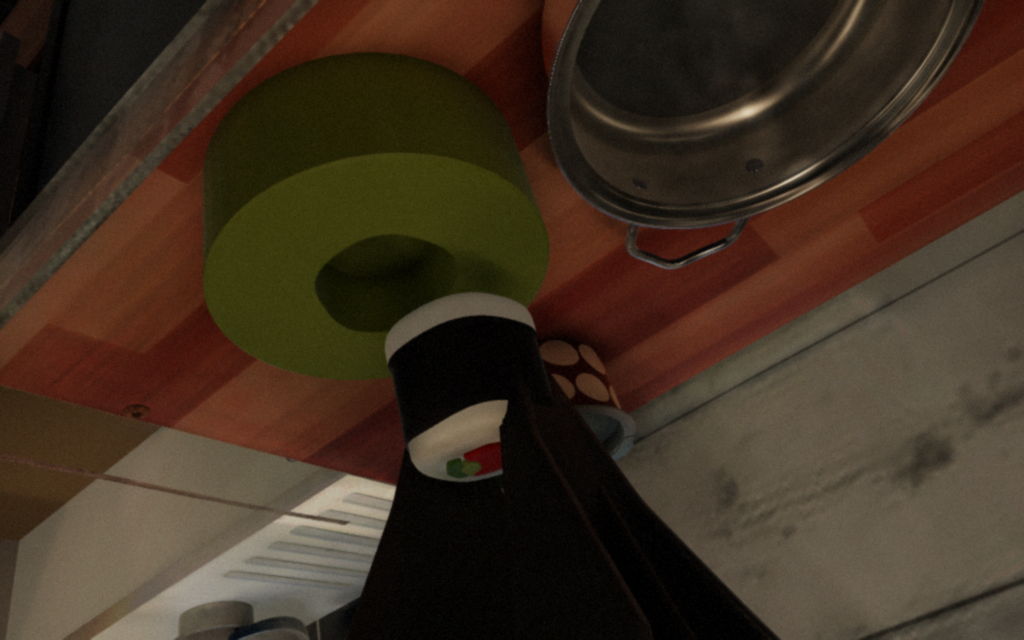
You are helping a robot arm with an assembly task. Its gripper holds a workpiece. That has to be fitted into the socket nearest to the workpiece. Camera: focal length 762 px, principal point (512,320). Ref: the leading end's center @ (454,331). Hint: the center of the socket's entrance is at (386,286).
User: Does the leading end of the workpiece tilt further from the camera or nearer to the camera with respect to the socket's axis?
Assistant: nearer
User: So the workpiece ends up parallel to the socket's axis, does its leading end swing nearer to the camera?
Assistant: no
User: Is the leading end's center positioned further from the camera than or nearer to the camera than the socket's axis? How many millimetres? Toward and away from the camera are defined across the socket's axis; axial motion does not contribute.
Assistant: 3.8 mm nearer
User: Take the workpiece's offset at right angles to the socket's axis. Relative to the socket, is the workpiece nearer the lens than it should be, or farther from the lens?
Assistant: Nearer
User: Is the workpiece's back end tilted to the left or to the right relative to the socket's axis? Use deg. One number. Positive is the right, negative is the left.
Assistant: 0
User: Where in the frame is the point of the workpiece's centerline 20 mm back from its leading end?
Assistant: (473,411)
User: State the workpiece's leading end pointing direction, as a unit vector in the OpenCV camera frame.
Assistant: [-0.24, -0.84, 0.49]
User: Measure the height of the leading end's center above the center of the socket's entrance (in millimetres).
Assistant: 20.0
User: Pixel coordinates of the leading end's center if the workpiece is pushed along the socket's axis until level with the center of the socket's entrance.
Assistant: (438,265)
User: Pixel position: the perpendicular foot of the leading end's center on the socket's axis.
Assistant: (398,353)
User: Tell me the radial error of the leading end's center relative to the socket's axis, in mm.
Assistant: 14.0
